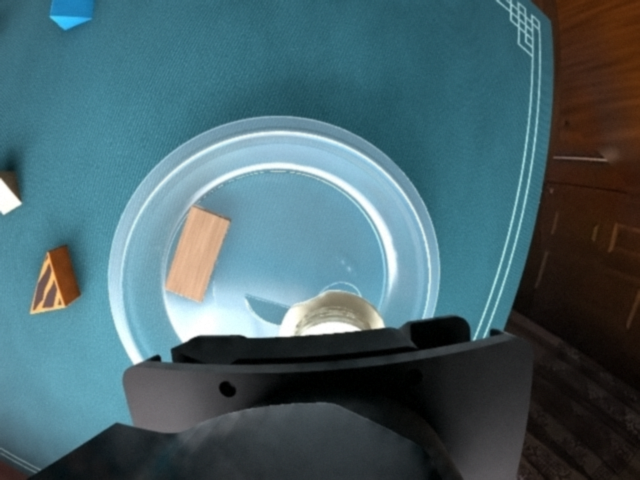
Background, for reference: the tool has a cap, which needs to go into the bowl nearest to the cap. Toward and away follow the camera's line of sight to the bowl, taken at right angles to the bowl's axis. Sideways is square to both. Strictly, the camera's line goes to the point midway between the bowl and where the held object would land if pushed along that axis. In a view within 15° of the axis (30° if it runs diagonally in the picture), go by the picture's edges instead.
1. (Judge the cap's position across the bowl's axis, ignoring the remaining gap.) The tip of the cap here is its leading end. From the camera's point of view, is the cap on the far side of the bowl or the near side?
The far side

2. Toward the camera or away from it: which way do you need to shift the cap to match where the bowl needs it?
Toward

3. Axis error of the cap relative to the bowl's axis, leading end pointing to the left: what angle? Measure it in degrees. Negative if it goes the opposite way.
-15

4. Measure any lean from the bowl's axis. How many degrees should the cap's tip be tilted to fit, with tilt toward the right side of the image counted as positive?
-15°
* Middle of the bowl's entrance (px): (285, 306)
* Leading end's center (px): (332, 338)
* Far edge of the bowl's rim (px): (343, 411)
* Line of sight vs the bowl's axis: 24°
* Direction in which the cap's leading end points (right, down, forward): [0.02, -0.21, 0.98]
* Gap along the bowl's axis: 21.0 mm
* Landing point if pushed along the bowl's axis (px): (323, 323)
